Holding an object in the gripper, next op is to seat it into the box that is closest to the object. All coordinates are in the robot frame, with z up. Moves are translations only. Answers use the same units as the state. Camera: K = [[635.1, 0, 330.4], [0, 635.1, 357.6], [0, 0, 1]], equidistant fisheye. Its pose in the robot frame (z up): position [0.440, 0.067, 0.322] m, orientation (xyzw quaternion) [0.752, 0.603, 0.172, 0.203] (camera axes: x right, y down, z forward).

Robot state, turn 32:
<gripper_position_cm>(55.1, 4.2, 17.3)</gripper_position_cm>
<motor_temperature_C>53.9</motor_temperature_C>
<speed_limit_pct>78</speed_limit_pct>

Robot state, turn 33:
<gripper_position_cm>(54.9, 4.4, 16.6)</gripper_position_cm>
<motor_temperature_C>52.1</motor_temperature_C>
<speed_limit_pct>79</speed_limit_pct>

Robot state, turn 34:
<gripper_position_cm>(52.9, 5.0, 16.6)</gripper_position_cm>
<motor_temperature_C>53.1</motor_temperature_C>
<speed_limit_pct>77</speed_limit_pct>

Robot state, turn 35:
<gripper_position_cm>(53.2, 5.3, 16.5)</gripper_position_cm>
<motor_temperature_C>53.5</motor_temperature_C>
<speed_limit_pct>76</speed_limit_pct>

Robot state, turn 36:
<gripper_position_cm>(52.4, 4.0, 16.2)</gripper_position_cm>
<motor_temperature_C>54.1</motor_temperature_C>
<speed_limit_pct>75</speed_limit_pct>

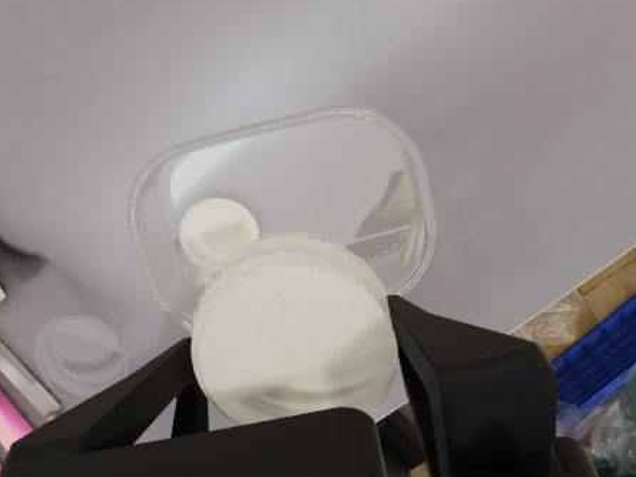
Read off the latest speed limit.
75%
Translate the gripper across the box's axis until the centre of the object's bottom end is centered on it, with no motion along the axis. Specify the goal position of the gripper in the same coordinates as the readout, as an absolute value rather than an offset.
(53.2, 2.7, 16.2)
